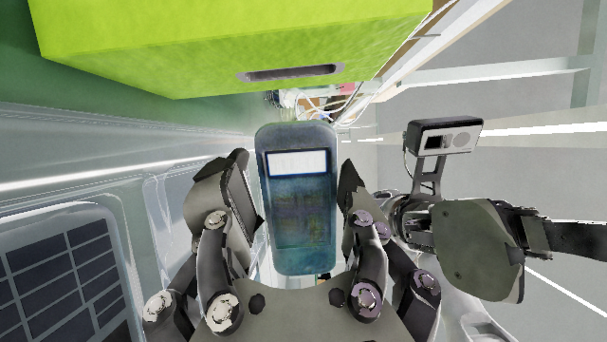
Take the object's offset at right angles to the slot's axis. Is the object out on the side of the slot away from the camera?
No
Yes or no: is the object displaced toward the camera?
Yes
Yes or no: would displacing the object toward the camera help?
No
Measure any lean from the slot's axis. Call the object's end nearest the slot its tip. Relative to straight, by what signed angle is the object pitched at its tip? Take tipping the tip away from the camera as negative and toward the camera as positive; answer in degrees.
+14°
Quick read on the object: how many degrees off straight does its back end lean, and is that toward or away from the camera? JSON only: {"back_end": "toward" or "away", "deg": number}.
{"back_end": "away", "deg": 14}
